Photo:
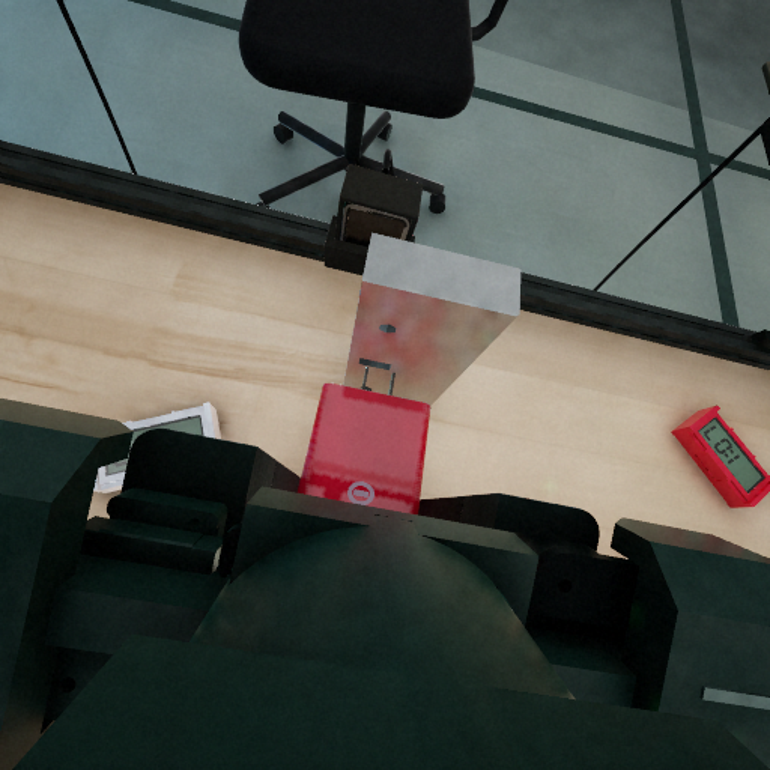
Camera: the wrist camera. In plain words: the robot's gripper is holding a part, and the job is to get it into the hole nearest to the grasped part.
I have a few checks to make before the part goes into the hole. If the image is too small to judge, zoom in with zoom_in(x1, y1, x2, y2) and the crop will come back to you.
zoom_in(260, 310, 440, 490)
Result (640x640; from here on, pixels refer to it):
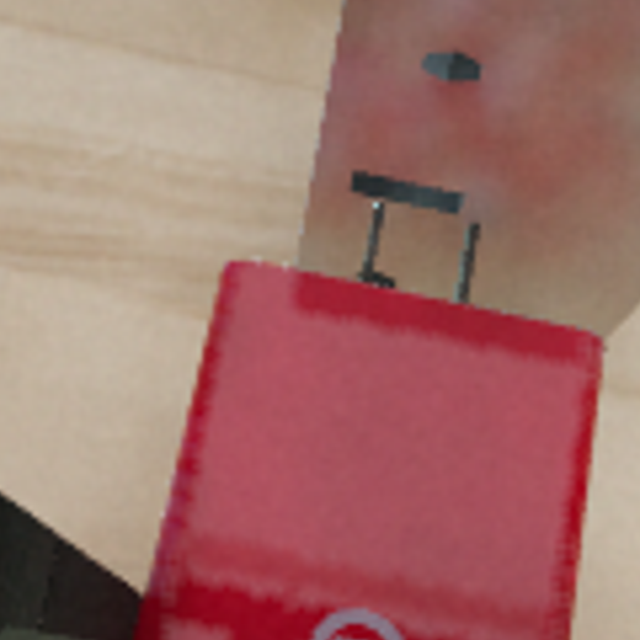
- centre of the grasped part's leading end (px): (426, 218)
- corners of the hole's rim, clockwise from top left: (354, 170), (467, 194), (458, 215), (348, 192)
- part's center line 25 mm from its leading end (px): (394, 394)
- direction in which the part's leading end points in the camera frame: [0.16, -0.91, 0.39]
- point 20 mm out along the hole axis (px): (381, 338)
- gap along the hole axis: 0.4 mm
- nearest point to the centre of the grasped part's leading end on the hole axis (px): (406, 196)
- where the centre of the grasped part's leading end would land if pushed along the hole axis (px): (426, 215)
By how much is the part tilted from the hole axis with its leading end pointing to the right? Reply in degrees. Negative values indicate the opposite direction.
0
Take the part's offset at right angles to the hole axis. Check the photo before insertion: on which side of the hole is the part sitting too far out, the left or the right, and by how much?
The right, 3.0 mm
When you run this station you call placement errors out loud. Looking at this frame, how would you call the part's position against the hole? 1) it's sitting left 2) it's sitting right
2
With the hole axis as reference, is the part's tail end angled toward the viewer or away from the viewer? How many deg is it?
2° toward
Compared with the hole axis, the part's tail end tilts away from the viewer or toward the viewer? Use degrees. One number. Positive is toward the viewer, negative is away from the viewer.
2
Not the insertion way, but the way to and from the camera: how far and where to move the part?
6.1 mm closer to the camera
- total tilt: 2°
